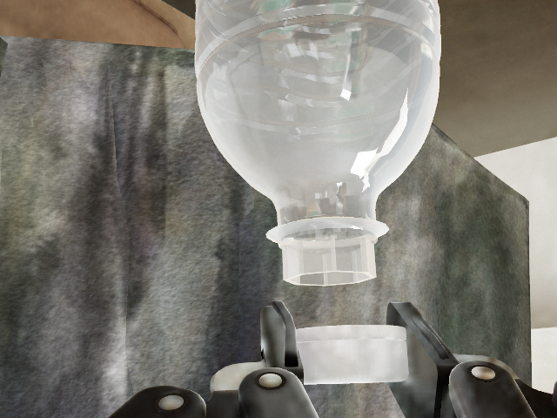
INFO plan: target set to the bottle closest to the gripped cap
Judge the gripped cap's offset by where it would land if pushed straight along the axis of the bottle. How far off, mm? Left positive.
-2.9 mm

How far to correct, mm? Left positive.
2.9 mm

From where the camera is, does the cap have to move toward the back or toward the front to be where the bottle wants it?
back
